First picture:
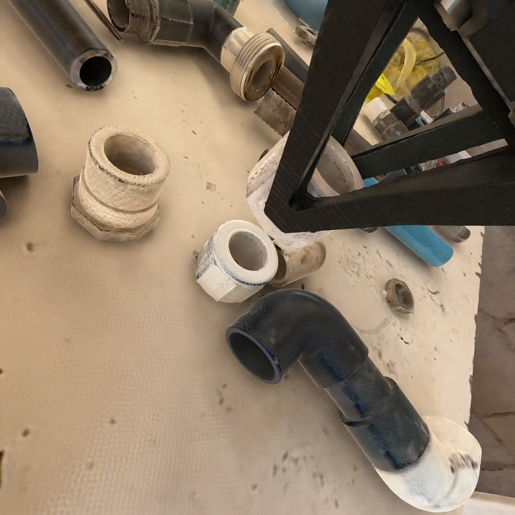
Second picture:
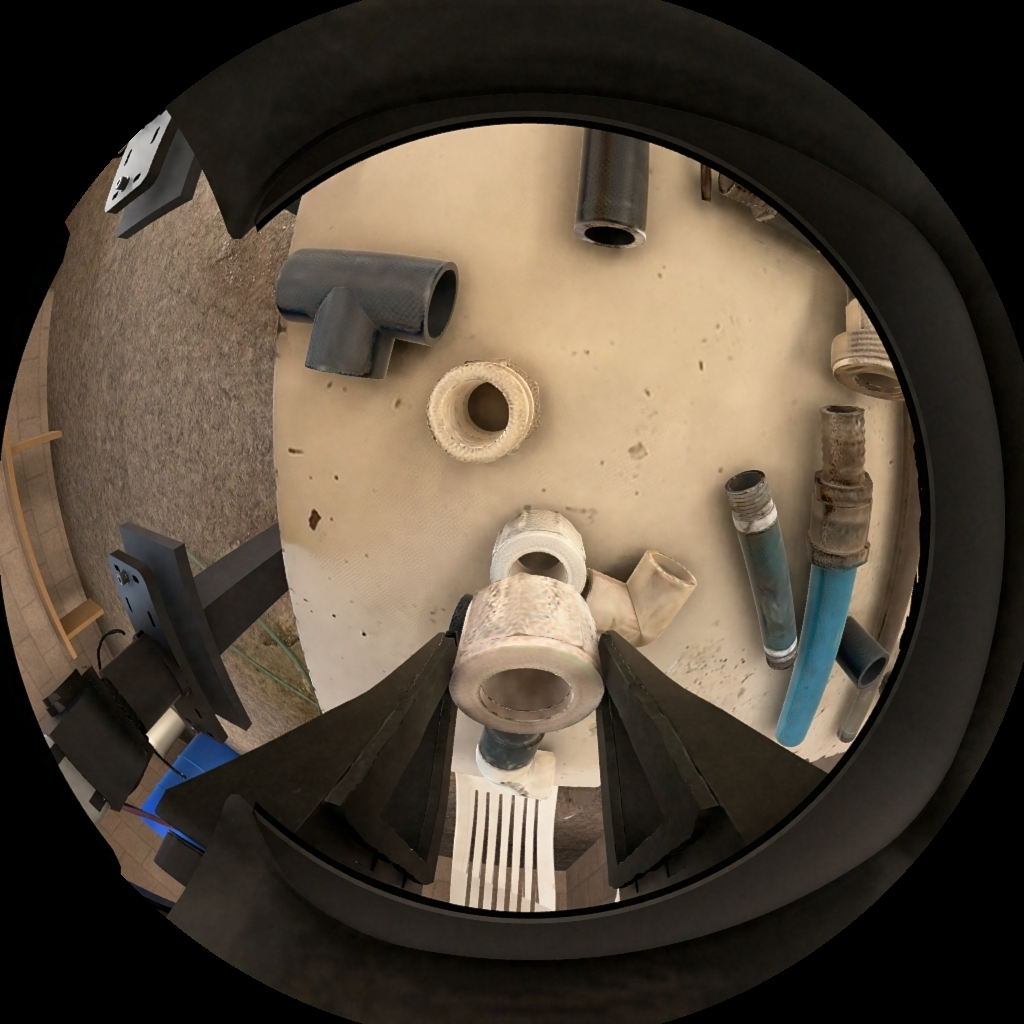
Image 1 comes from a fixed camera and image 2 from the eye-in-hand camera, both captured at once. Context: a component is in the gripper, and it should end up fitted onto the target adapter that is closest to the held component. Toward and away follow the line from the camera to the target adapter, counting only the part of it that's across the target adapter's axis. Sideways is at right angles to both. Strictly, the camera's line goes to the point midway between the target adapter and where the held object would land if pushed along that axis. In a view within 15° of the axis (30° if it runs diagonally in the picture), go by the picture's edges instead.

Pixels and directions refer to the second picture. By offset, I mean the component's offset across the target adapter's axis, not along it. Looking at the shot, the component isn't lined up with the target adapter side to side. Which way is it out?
Left

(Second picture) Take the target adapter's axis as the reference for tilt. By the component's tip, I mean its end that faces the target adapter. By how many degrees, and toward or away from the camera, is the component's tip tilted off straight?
5.6 degrees, toward the camera.

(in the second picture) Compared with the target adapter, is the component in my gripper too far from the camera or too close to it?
It's too close to the camera.

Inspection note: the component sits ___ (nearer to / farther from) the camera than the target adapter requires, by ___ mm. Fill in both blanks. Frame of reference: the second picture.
Nearer to, 3.8 mm

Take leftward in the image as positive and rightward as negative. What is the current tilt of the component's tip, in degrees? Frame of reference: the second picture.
1.8°

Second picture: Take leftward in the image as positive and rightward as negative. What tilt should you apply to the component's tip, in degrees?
-1.8°
